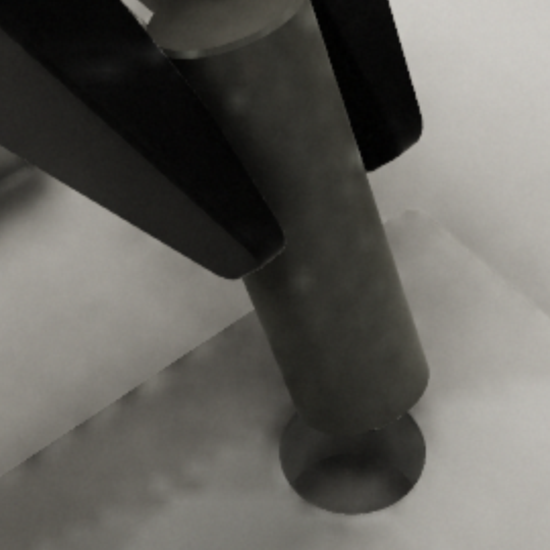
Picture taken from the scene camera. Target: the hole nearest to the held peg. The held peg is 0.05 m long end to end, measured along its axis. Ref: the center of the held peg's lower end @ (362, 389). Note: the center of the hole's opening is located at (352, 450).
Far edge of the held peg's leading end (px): (367, 344)
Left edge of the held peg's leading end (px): (296, 402)
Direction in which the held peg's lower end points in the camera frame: [0.24, 0.72, 0.65]
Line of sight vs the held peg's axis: 51°
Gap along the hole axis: 4.3 mm
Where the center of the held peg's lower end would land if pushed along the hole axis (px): (362, 410)

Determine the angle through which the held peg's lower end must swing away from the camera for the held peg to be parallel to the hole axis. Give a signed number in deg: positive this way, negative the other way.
14

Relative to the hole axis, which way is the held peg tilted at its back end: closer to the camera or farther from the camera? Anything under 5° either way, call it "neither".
Farther

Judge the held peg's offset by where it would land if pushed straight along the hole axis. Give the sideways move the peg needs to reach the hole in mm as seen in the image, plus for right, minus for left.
-1.1 mm

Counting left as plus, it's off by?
-1.1 mm

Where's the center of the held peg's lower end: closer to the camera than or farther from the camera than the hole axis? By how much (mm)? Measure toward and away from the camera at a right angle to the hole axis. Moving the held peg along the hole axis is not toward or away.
Farther, 5.7 mm

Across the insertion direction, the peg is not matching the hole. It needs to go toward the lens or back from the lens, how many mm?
Toward the lens, 5.7 mm.

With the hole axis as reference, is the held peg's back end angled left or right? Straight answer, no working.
Left

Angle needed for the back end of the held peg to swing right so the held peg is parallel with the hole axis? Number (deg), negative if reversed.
16
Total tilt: 21°
